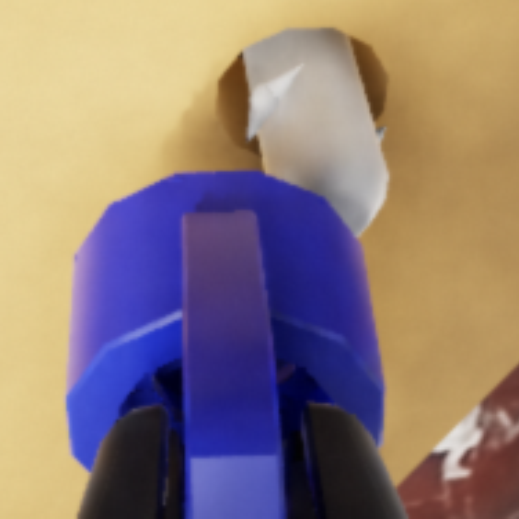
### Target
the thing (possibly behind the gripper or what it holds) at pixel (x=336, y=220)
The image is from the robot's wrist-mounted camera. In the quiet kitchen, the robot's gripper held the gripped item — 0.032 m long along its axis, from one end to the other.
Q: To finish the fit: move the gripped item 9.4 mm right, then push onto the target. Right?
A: No. Tilt the gripped item's rear end 4° right, pivoting on its leading end. Then make that move, and guide it straight on.
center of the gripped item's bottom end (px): (218, 272)
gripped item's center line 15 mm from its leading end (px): (228, 463)
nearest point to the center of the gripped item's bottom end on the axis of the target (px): (342, 242)
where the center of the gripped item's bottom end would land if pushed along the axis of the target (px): (215, 249)
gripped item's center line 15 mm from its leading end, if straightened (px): (245, 463)
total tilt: 4°
